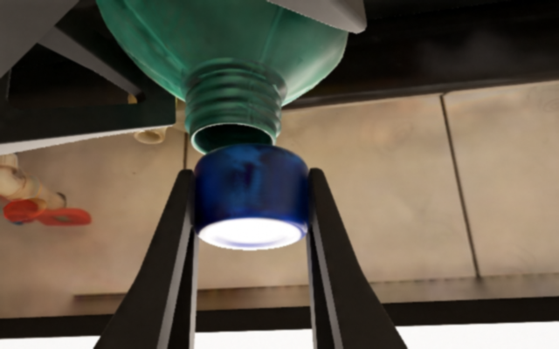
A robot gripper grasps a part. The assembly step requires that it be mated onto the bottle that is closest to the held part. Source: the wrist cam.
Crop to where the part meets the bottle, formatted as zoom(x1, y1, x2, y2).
zoom(110, 70, 360, 320)
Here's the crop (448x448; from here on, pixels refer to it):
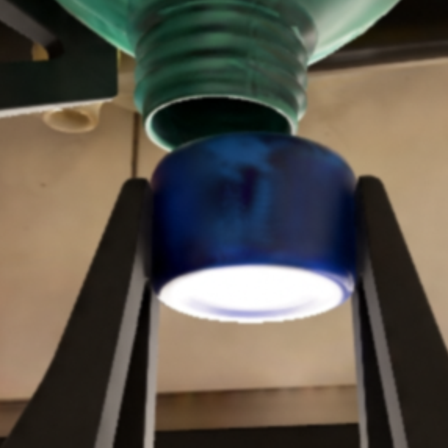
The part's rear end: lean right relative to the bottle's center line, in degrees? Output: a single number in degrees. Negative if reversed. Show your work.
Leading end at [254, 182]
20 mm back along its center line: [254, 294]
If it were straight, that would be at [254, 297]
The difference has a component of 0.1 px right
At about 6.3 px/mm, that's 0.1 / 6.3 = 0.0 mm
Its rear end leans asin(0.0 / 20) = 0° that way
=> 0
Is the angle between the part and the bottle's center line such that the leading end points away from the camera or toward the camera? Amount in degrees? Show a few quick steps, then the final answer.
If it were straight, the part would be seen about 68° from end-on
It's seen about 63° from end-on
Its rear end leans 68 - 63 = 5° toward the camera, so its leading end points away from the camera
=> Away, 5°
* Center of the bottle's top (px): [220, 131]
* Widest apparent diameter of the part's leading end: 205 px
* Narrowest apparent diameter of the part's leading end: 93 px
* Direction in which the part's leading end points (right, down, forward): [-0.03, -0.90, 0.44]
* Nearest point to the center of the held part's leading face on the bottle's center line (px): [219, 183]
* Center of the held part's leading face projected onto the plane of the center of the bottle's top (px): [254, 130]
